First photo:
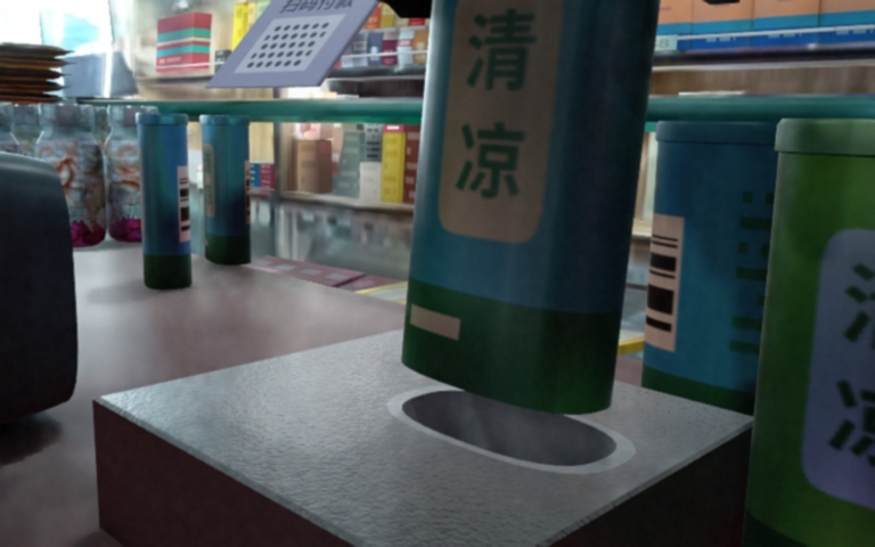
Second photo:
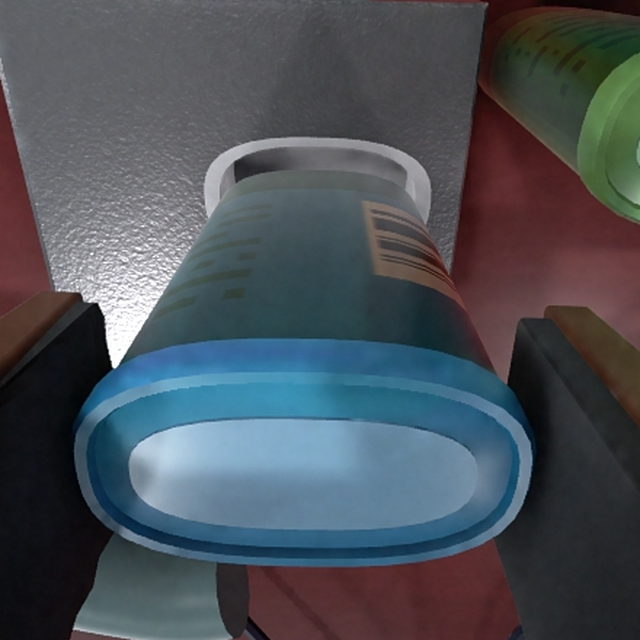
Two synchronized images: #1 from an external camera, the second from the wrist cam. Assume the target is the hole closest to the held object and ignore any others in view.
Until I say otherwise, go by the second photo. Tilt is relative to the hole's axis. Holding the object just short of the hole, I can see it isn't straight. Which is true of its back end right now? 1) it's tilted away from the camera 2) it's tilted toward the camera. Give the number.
2

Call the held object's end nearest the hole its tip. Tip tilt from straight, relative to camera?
5° away from the camera.

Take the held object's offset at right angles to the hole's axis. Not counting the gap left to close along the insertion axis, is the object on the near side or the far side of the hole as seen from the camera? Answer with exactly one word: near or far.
far
